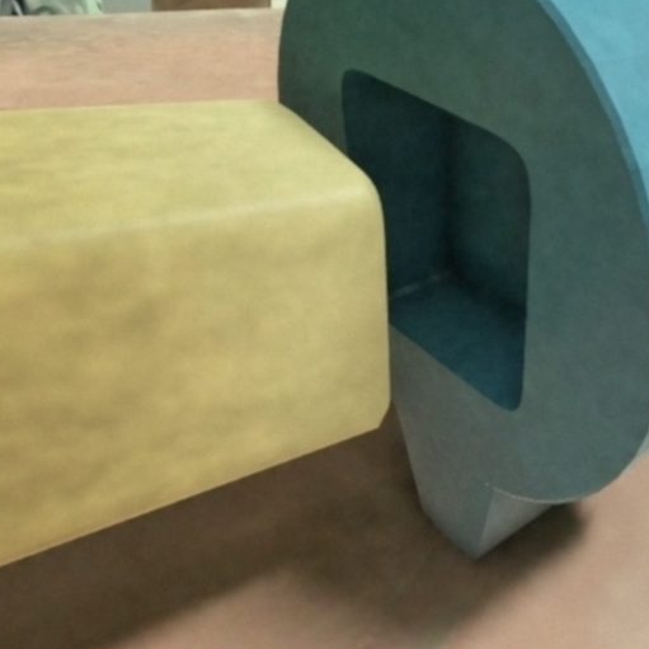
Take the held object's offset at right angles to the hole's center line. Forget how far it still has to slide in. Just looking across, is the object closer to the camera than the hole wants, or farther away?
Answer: farther away
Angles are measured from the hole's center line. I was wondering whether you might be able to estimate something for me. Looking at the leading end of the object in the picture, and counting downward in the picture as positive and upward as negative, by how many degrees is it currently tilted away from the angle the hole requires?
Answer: +7.9°
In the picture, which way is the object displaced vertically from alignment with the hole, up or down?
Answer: Up
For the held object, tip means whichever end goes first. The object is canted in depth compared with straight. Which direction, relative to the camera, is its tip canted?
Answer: Toward the camera
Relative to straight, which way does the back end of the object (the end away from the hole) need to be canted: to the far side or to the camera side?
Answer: Camera side
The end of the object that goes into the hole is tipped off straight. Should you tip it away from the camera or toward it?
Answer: away
